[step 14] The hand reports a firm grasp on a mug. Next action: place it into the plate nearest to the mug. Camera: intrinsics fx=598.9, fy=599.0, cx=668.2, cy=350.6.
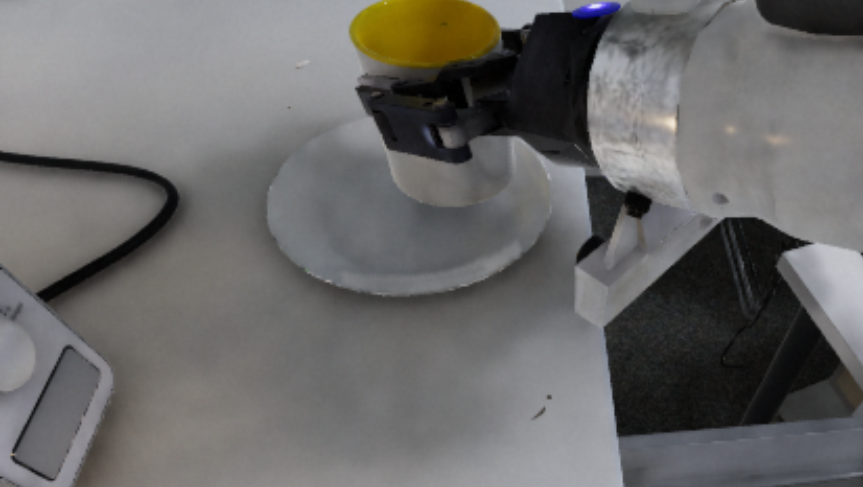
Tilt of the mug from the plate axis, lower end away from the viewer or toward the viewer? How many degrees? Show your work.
Lower end at [455, 168]
50 mm back along its center line: [441, 102]
If it were straight, that would be at [443, 104]
The difference has a component of 2.0 px away from the viewer
At about 0.98 px/mm, that's 2.0 / 0.98 = 2.0 mm
Its upper end leans asin(2.0 / 50) = 2° that way, so its lower end points toward the viewer
Answer: 2 degrees toward
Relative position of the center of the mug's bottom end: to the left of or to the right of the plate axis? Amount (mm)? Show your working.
Lower end at [455, 168], plate at [417, 191]
Gap along the axis ≈ 16.2 mm
Pushed straight in, it lands at [458, 186]
Its miss has a component of 42.0 px to the right
Scale that way ≈ 1.48 px/mm
Offset = 42.0 / 1.48 = 28.4 mm
Answer: 28.4 mm right
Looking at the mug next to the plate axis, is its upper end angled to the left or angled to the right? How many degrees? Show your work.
Lower end at [455, 168]
50 mm back along its center line: [441, 102]
If it were straight, that would be at [443, 104]
The difference has a component of 1.4 px to the left
At about 1.66 px/mm, that's 1.4 / 1.66 = 0.8 mm
Its upper end leans asin(0.8 / 50) = 1° that way, so its lower end points to the right
Answer: 1 degree left
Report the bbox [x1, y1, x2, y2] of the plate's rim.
[271, 112, 548, 291]
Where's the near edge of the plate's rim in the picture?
[435, 288]
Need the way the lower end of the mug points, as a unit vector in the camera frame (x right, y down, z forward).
[-0.11, 0.59, 0.80]
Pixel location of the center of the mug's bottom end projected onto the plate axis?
[412, 172]
